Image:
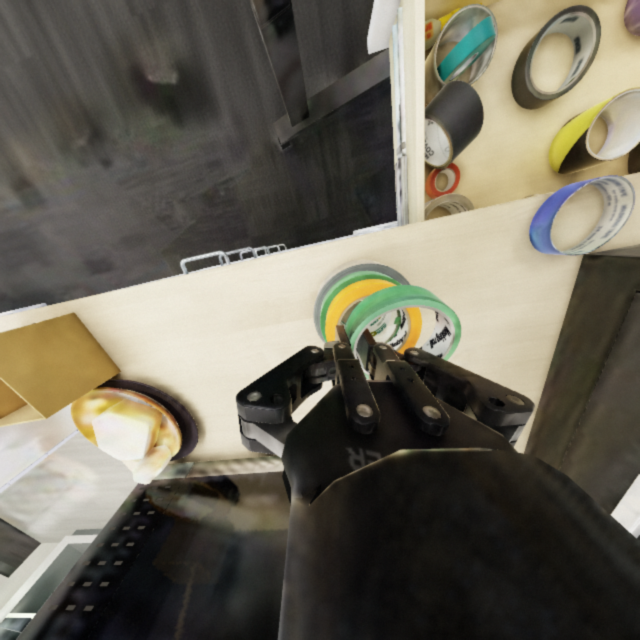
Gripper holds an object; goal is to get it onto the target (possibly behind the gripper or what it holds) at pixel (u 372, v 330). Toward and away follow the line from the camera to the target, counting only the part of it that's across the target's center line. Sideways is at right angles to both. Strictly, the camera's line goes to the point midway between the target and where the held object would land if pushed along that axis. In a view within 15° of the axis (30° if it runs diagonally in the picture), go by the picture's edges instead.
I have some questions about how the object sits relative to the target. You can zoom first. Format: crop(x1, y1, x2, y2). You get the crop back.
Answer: crop(250, 230, 510, 490)
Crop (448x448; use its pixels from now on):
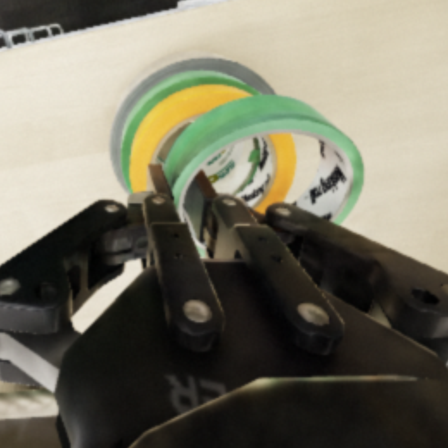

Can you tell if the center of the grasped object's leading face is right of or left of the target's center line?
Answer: Right

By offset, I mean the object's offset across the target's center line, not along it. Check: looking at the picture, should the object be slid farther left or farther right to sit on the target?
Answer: Farther left

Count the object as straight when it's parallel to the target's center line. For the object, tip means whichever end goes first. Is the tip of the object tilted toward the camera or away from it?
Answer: toward

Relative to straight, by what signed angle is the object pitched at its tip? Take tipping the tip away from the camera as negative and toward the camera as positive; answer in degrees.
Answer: +10.3°

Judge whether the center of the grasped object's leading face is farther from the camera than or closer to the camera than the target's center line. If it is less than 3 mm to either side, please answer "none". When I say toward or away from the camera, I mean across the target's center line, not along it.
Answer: Closer

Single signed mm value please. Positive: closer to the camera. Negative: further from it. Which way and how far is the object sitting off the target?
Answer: 6.9
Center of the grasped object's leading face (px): (246, 172)
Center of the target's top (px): (211, 173)
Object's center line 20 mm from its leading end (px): (259, 196)
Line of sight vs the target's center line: 28.9°
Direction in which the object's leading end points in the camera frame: [-0.01, -0.55, 0.84]
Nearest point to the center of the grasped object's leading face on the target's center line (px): (222, 196)
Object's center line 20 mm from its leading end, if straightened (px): (258, 190)
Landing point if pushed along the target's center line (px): (232, 152)
